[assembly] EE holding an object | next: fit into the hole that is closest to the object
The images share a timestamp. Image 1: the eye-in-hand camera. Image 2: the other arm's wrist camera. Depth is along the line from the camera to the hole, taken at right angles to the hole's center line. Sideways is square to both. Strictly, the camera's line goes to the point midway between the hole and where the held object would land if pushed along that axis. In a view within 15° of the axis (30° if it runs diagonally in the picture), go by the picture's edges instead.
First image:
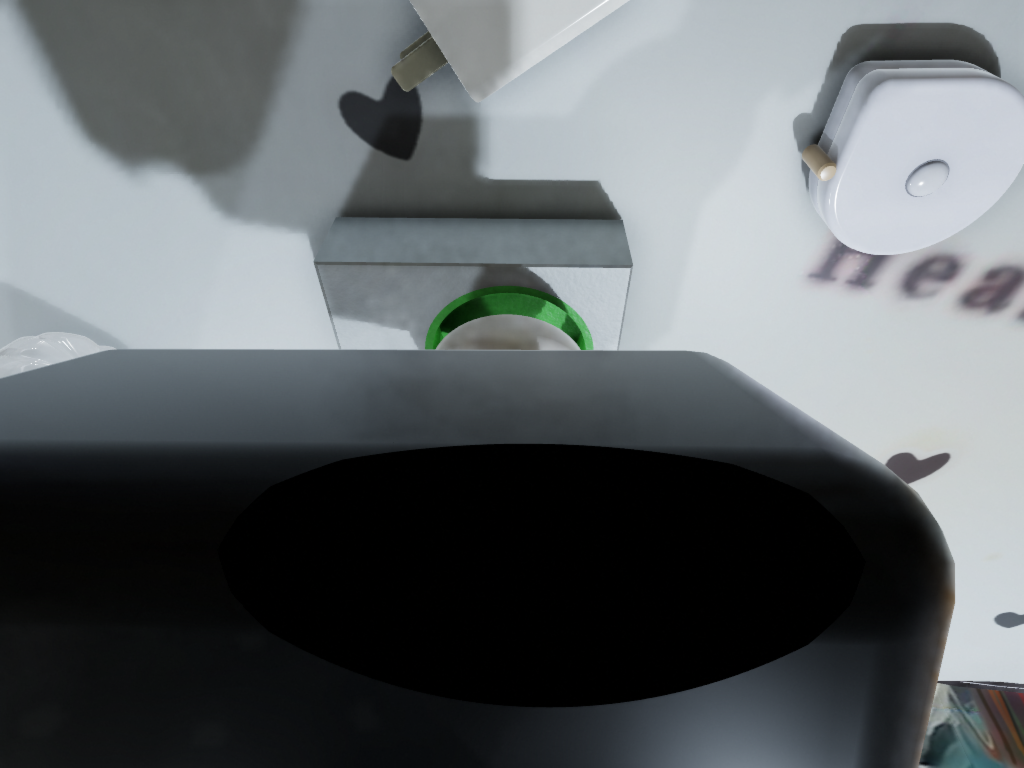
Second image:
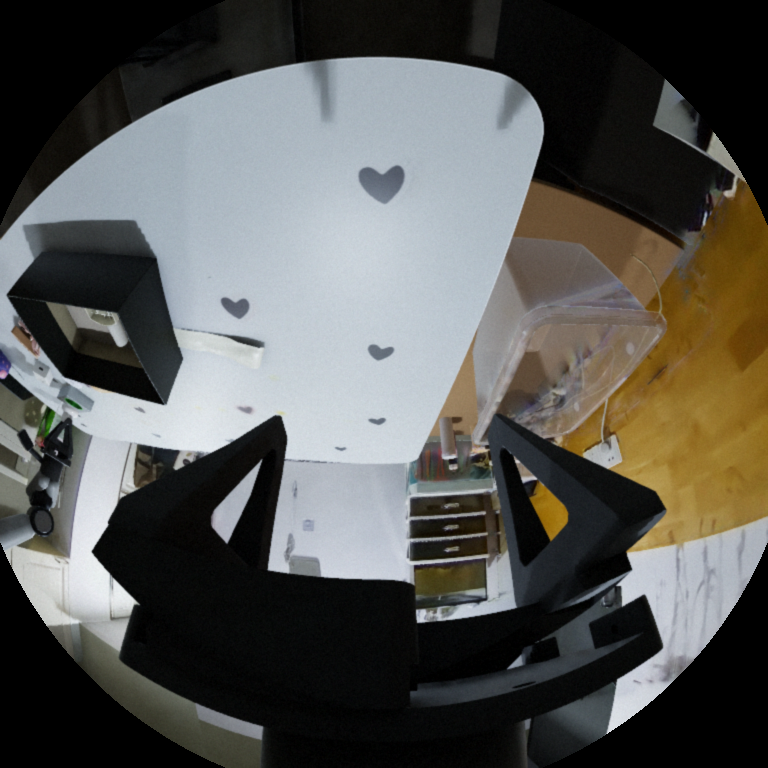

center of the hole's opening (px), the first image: (509, 355)
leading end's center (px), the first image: (508, 376)
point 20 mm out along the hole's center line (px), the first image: (507, 398)
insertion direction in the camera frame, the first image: [0.03, -0.70, 0.71]
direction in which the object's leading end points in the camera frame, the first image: [0.03, -0.69, 0.72]
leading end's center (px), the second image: (70, 408)
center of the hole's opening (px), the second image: (73, 404)
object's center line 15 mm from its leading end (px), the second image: (68, 414)
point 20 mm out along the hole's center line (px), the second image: (70, 411)
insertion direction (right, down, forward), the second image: [-0.01, -0.85, 0.53]
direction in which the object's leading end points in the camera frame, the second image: [-0.01, -0.84, 0.54]
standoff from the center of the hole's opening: 13.6 mm
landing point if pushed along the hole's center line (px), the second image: (72, 403)
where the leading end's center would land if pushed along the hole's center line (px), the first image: (510, 348)
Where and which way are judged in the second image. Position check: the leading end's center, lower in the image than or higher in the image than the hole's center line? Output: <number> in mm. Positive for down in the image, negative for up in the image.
-2.9
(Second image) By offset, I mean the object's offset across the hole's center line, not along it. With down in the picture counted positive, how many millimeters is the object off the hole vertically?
-2.9 mm
